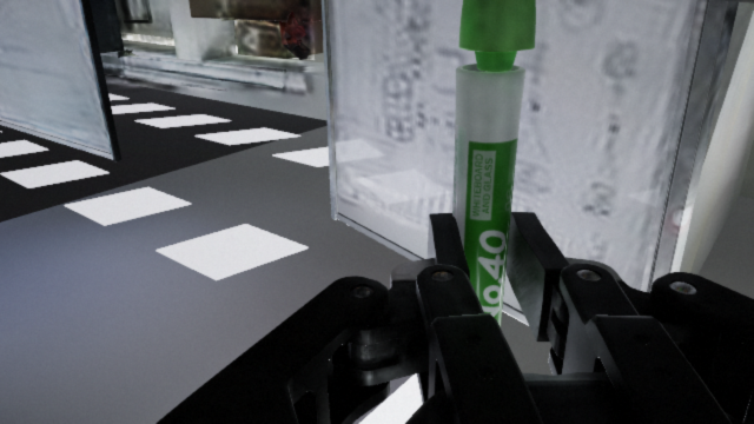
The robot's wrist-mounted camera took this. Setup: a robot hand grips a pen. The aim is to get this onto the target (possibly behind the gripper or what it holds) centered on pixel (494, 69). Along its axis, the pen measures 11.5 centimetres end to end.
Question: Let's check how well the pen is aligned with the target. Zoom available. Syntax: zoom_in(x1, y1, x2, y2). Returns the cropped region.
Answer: zoom_in(390, 10, 560, 180)
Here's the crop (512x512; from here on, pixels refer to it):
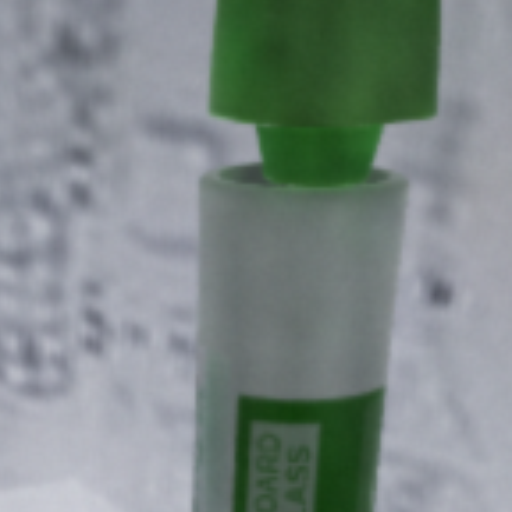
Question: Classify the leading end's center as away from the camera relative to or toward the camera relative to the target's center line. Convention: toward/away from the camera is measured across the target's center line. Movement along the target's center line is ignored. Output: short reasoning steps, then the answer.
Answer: Leading end at [303, 174], target at [315, 180]
Gap along the axis ≈ 0.4 mm
Pushed straight on, it lands at [303, 168]
Its miss has a component of 11.5 px away from the camera
Scale that way ≈ 1.73 px/mm
Offset = 11.5 / 1.73 = 6.6 mm
Answer: Away
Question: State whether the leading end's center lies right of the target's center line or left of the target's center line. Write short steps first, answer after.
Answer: Leading end at [303, 174], target at [315, 180]
Gap along the axis ≈ 0.4 mm
Pushed straight on, it lands at [303, 168]
Its miss has a component of 13.1 px left
Scale that way ≈ 11.8 px/mm
Offset = 13.1 / 11.8 = 1.1 mm
Answer: Left
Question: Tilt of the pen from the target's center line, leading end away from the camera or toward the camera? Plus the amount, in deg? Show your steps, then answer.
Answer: Leading end at [303, 174]
20 mm back along its center line: [289, 392]
If it were straight, that would be at [289, 392]
The difference has a component of 0.2 px toward the camera
At about 2.87 px/mm, that's 0.2 / 2.87 = 0.1 mm
Its rear end leans asin(0.1 / 20) = 0° that way
Answer: 0°
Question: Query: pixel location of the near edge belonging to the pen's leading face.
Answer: [301, 190]
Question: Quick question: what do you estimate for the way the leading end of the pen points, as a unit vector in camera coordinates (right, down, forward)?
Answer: [-0.02, -0.92, -0.39]
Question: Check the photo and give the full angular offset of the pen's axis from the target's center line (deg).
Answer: 0
